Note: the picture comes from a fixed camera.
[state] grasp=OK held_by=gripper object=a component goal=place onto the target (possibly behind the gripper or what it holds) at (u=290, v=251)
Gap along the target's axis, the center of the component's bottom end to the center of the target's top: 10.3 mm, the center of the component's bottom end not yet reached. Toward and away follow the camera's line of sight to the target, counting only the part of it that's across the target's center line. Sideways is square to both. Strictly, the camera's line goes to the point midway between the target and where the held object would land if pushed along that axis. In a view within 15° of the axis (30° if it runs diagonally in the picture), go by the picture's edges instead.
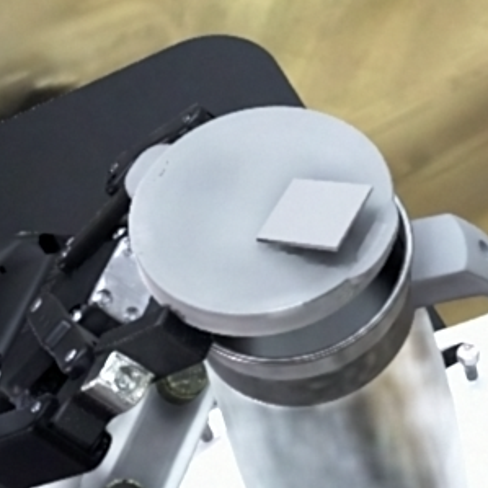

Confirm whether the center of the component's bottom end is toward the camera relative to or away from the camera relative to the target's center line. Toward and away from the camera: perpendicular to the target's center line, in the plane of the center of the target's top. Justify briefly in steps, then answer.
Lower end at (267, 226), target at (290, 251)
Gap along the axis ≈ 10.3 mm
Pushed straight on, it lands at (272, 243)
Its miss has a component of 14.0 px away from the camera
Scale that way ≈ 2.47 px/mm
Offset = 14.0 / 2.47 = 5.7 mm
Final answer: away
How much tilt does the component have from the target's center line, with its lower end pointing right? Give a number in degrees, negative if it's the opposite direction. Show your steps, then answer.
Lower end at (267, 226)
20 mm back along its center line: (258, 189)
If it were straight, that would be at (255, 193)
The difference has a component of 3.6 px right
At about 3.15 px/mm, that's 3.6 / 3.15 = 1.1 mm
Its tail end leans asin(1.1 / 20) = 3° that way, so its lower end points left
Final answer: -3
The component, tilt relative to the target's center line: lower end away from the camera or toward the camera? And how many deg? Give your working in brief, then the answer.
Lower end at (267, 226)
20 mm back along its center line: (258, 189)
If it were straight, that would be at (255, 193)
The difference has a component of 3.4 px away from the camera
At about 2.5 px/mm, that's 3.4 / 2.5 = 1.4 mm
Its tail end leans asin(1.4 / 20) = 4° that way, so its lower end points toward the camera
Final answer: toward, 4°
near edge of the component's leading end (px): (301, 330)
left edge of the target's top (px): (168, 294)
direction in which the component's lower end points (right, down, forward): [0.02, 0.70, 0.72]
